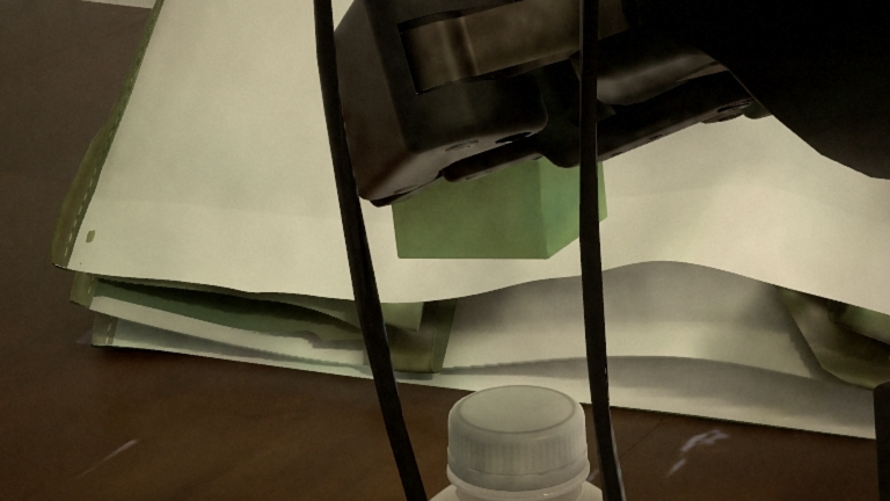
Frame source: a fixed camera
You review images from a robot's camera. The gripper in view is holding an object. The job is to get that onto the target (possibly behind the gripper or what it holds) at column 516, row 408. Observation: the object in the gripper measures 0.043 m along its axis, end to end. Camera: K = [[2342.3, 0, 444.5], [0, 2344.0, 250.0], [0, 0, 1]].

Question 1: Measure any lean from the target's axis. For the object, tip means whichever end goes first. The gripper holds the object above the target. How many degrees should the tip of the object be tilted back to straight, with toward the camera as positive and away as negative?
-6°
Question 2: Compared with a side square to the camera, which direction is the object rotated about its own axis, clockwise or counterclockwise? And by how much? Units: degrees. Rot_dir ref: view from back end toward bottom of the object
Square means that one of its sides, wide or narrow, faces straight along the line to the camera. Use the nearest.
Clockwise, 25°
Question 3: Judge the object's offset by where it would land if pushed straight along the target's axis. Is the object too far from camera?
No
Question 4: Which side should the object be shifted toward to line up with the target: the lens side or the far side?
the far side
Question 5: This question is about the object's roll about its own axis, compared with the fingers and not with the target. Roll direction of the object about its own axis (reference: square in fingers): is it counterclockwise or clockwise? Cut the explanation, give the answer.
Counterclockwise
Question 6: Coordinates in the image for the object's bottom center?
(504, 237)
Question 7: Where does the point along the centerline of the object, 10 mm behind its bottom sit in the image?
(499, 188)
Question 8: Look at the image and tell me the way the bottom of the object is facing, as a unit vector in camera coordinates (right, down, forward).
[0.11, 0.96, 0.24]
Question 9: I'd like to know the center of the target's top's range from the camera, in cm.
47.6 cm
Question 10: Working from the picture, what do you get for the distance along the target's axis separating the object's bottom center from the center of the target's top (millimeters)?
37.4 mm
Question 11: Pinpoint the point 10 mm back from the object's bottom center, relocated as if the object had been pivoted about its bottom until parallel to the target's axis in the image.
(502, 189)
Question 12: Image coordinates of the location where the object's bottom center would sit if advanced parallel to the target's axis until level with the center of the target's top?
(509, 412)
